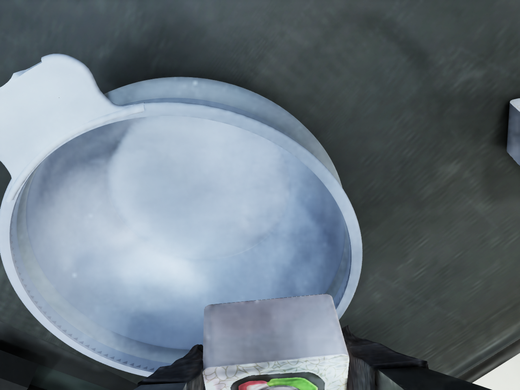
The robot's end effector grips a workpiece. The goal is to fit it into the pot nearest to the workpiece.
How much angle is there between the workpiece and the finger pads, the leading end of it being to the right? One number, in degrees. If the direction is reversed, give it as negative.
-1

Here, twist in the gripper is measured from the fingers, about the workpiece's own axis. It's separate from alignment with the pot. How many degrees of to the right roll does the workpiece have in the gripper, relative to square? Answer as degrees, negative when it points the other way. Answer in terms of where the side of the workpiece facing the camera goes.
-2

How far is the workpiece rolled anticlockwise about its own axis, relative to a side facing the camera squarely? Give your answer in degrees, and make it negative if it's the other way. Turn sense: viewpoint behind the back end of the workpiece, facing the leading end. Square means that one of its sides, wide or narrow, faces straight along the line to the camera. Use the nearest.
-3

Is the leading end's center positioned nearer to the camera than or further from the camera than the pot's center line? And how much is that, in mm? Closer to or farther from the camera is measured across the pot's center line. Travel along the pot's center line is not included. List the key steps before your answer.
Leading end at (270, 338), pot at (184, 271)
Gap along the axis ≈ 17.5 mm
Pushed straight in, it lands at (268, 297)
Its miss has a component of 21.1 px further from the camera
Scale that way ≈ 2.08 px/mm
Offset = 21.1 / 2.08 = 10.1 mm
Answer: 10.1 mm further
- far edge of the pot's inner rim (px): (184, 374)
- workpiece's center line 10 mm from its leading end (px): (273, 365)
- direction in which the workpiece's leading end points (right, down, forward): [-0.08, -0.56, 0.83]
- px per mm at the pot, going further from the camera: 2.2
